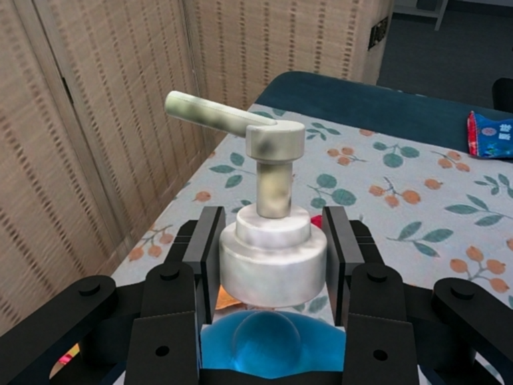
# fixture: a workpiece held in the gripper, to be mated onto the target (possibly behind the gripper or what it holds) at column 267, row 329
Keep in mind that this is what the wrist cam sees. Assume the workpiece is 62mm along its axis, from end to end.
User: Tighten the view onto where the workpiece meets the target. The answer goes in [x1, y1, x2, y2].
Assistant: [120, 105, 400, 385]
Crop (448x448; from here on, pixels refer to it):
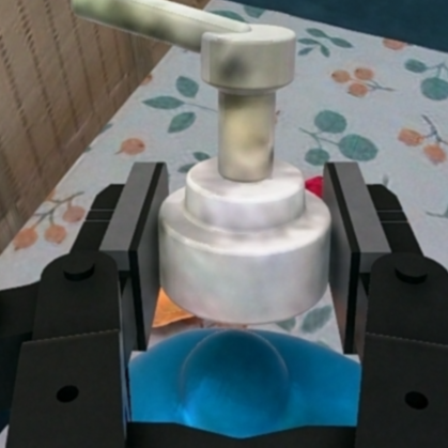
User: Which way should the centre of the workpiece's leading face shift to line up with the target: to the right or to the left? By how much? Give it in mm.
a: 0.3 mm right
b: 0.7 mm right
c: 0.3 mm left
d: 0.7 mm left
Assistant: d
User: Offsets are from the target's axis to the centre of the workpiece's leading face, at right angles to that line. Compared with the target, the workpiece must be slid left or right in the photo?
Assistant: Left
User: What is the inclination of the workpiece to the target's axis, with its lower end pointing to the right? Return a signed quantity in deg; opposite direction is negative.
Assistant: 1
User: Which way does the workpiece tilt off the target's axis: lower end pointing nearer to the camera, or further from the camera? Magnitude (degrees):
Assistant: Nearer, 25 degrees
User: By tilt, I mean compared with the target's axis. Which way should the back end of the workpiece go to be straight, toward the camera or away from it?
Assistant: Toward the camera, by 25°.
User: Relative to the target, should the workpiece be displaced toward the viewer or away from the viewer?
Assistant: Away from the viewer
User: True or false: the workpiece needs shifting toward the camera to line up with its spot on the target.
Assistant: False
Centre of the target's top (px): [236, 359]
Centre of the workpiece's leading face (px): [243, 277]
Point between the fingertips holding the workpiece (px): [244, 212]
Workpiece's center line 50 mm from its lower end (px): [248, 47]
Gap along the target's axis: 40.3 mm
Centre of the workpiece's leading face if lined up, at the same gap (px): [240, 270]
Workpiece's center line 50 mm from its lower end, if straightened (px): [252, 99]
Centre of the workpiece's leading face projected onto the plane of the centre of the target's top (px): [238, 365]
